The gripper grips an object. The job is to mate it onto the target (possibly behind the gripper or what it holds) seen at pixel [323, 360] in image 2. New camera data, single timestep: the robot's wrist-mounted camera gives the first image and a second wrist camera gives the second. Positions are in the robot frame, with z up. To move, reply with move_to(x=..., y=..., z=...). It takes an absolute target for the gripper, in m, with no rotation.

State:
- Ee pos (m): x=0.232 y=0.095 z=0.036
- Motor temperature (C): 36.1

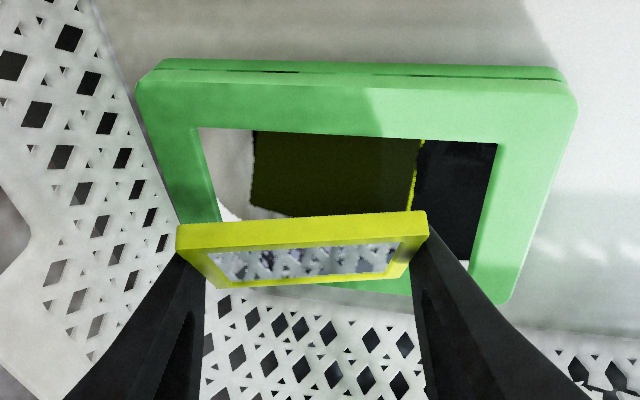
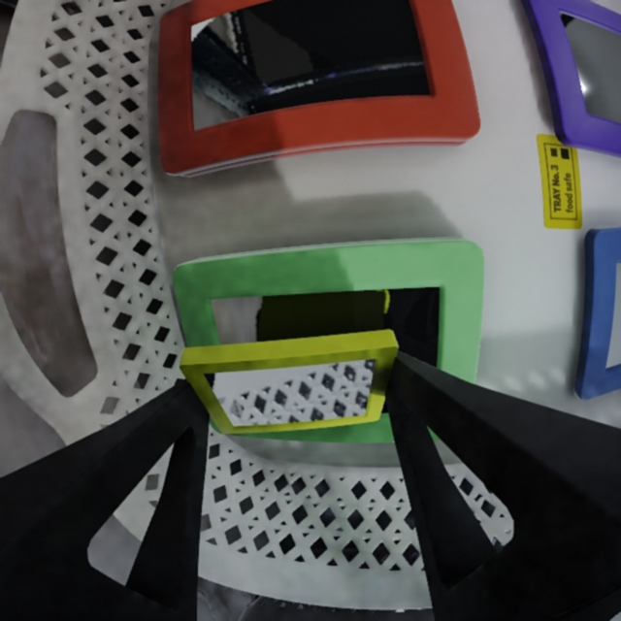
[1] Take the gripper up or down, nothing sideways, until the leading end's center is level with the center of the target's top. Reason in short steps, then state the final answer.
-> Now at x=0.232 y=0.095 z=0.036
Move by x=0.000 y=0.000 z=-0.016
x: 0.232 + 0.000 = 0.232
y: 0.095 + 0.000 = 0.095
z: 0.036 - 0.016 = 0.020
=> move_to(x=0.232, y=0.095, z=0.020)
